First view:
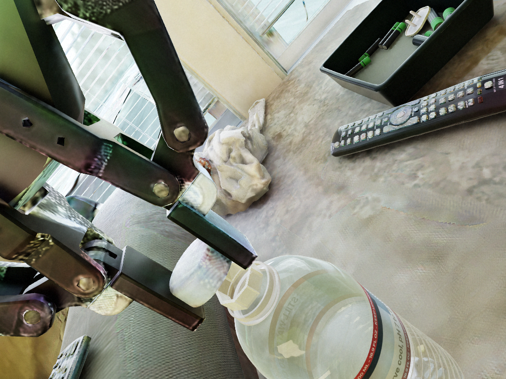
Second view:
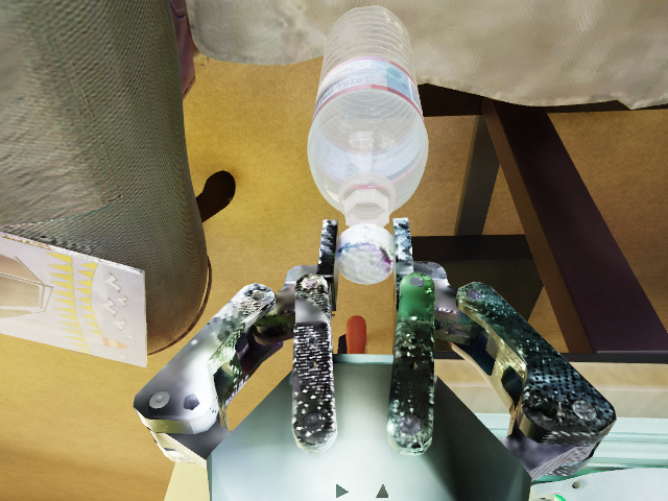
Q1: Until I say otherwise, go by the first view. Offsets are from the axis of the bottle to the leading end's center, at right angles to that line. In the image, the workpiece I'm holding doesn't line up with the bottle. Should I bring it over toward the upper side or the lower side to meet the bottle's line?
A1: upper
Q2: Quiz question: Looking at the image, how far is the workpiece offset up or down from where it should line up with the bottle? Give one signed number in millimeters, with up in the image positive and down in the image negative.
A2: -2.5 mm
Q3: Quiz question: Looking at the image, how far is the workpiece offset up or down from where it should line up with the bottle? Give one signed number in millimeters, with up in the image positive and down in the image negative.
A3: -2.5 mm
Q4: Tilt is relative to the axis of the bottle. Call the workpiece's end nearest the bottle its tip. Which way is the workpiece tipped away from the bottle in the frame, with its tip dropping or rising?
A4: dropping
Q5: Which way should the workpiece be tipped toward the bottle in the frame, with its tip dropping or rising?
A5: rising
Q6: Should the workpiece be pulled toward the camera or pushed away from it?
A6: pushed
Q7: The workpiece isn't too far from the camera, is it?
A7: No, it isn't.
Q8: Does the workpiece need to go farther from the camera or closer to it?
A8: Farther from the camera, by 5.4 mm.
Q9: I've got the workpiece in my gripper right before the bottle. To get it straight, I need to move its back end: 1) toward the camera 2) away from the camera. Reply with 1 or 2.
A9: 1
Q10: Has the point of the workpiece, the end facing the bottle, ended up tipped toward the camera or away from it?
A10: Toward the camera
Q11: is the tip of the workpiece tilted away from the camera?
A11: no
